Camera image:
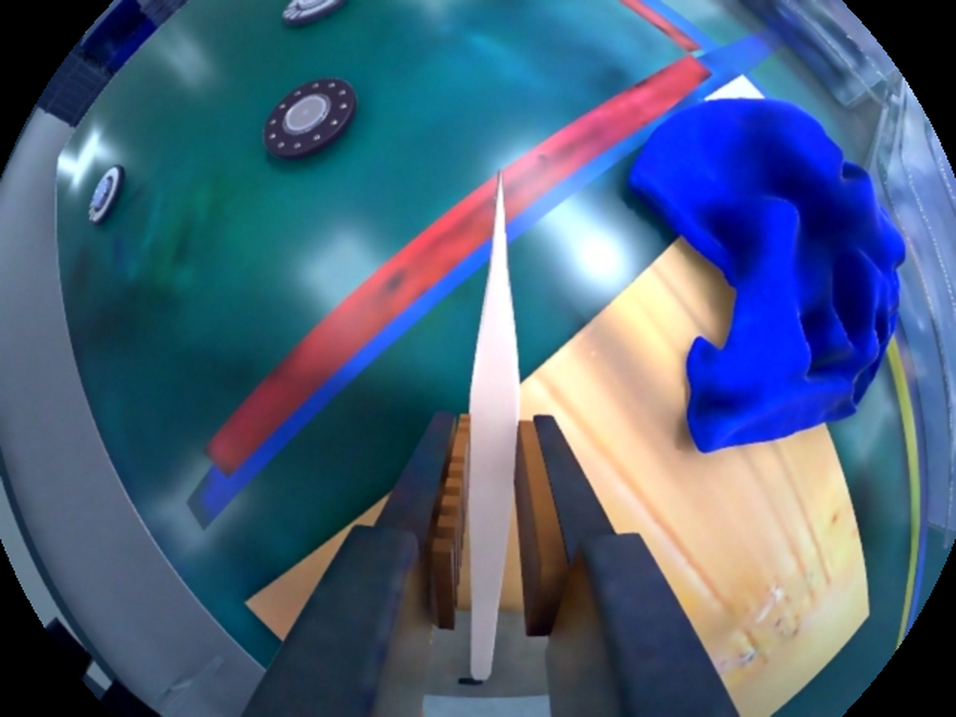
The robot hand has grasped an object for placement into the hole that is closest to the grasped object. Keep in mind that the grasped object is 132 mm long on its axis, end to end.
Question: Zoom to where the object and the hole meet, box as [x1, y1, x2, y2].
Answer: [420, 567, 570, 717]
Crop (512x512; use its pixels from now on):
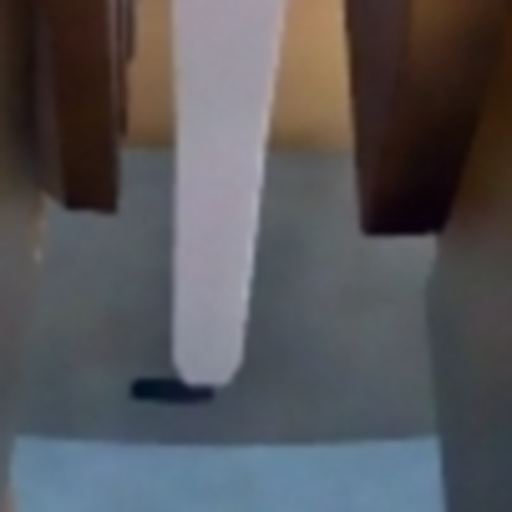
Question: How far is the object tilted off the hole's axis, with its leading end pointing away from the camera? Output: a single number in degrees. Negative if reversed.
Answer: -1
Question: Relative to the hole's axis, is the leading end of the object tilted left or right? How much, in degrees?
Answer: 0°
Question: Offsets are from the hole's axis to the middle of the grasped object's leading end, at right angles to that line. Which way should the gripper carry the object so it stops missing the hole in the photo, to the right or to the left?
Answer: It should carry it to the left.
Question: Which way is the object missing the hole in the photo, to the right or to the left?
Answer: It's missing it to the right.
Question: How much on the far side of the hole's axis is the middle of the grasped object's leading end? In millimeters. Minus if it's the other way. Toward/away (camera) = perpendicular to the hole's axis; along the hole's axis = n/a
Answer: +0.4
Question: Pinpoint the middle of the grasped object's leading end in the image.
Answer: (205, 377)
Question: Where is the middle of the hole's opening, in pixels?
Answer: (171, 390)
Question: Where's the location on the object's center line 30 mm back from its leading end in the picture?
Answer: (222, 125)
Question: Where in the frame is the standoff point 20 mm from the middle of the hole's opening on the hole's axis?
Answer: (177, 241)
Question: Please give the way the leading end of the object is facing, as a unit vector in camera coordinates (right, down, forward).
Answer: [-0.04, 1.00, -0.02]
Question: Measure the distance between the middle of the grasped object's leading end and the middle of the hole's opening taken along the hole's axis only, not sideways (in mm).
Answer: 1.8 mm
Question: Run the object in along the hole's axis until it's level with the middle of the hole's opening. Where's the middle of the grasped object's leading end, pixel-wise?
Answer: (205, 389)
